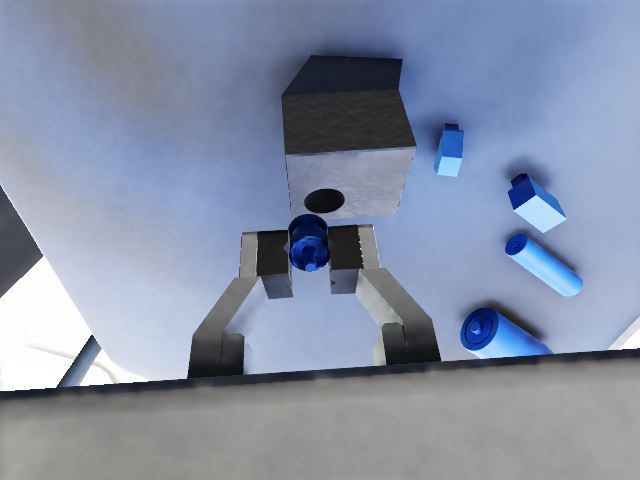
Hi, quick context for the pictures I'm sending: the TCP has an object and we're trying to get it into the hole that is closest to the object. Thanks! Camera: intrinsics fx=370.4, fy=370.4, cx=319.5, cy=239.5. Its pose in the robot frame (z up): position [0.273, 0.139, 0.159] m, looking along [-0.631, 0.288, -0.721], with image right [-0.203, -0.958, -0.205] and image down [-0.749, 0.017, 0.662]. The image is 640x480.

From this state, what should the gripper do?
Tilt the object's tail end 28° farther from the camera, pivoting on its leading end. Move the object 7.3 mm right and 5.7 mm farther from the camera. Then slide it straight in.

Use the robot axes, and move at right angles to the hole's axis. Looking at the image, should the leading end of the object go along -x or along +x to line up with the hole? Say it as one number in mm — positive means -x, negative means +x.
6.2

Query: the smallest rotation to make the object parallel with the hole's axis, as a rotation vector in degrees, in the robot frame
[-3, -27, -8]

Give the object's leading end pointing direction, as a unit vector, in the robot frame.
[-0.15, 0.29, -0.95]

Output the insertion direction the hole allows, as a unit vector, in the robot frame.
[0.32, 0.23, -0.92]
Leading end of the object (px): (308, 231)
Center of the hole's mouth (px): (324, 201)
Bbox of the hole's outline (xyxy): [304, 188, 344, 213]
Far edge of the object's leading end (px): (310, 249)
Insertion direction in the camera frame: [-0.09, -0.85, 0.52]
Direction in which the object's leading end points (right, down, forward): [-0.05, -0.51, 0.86]
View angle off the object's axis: 29°
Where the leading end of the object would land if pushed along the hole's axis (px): (304, 194)
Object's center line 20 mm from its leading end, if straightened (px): (312, 282)
